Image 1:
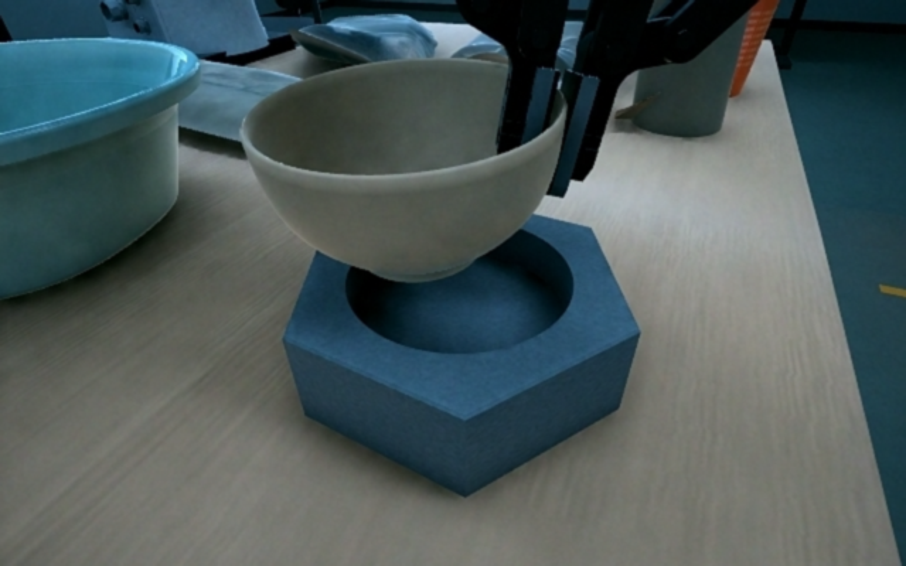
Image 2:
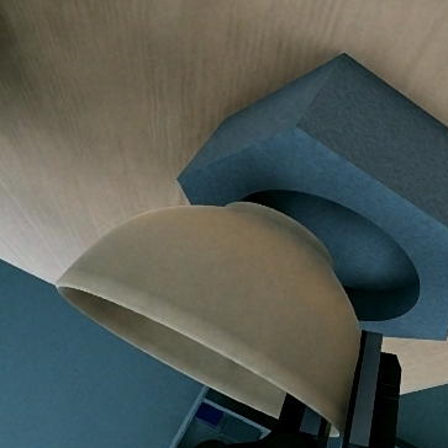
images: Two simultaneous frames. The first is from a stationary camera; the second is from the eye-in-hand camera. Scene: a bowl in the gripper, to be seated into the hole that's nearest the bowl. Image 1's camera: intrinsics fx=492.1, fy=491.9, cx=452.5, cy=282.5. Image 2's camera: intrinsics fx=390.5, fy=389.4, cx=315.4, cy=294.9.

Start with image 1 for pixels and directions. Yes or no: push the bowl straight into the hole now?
No. Tilt the bowl's back end 2° right and 3° away from the camera, pivoting on its leading end. Shift the bowl 14 mm right and 14 mm toward the camera. Then guide it straight in.

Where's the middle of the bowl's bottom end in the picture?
(420, 242)

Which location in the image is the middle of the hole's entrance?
(459, 273)

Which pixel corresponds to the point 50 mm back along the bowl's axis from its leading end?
(405, 112)

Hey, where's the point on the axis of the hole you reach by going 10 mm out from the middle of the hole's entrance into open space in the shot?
(458, 250)

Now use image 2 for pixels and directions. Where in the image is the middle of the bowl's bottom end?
(276, 246)

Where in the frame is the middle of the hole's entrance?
(320, 266)

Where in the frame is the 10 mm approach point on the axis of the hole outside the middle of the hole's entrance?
(310, 286)

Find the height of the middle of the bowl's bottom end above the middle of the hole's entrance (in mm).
5 mm

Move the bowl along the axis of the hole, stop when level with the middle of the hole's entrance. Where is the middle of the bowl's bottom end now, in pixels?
(282, 236)

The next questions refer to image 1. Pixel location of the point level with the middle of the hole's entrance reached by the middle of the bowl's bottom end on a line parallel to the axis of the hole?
(421, 253)
